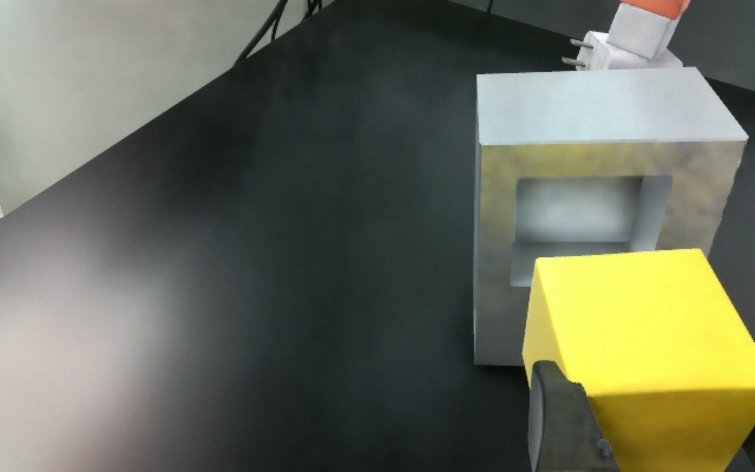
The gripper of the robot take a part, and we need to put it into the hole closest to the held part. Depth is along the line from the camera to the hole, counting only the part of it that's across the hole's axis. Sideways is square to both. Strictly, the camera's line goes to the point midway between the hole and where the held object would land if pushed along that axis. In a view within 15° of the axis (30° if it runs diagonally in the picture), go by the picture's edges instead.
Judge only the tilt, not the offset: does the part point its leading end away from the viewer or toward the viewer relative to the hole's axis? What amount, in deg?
toward, 7 degrees

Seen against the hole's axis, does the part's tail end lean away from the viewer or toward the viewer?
away

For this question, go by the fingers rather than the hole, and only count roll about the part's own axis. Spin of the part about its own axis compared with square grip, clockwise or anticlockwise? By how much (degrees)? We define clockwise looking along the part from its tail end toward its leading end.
anticlockwise, 1 degree

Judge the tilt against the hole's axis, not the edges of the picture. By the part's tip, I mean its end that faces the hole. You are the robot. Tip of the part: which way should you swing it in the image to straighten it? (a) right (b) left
a

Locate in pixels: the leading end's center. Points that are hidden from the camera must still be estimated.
(603, 304)

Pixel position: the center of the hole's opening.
(584, 235)

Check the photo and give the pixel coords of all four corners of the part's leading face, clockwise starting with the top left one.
(534, 255), (702, 246), (661, 346), (520, 352)

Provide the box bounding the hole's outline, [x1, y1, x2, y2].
[509, 174, 675, 288]

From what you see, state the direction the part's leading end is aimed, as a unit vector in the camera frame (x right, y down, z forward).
[0.00, -0.68, 0.73]

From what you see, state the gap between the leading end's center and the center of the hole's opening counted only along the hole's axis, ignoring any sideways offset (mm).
25.8 mm

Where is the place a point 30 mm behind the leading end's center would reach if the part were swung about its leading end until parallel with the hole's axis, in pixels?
(631, 415)

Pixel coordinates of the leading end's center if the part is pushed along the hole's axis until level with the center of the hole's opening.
(585, 235)
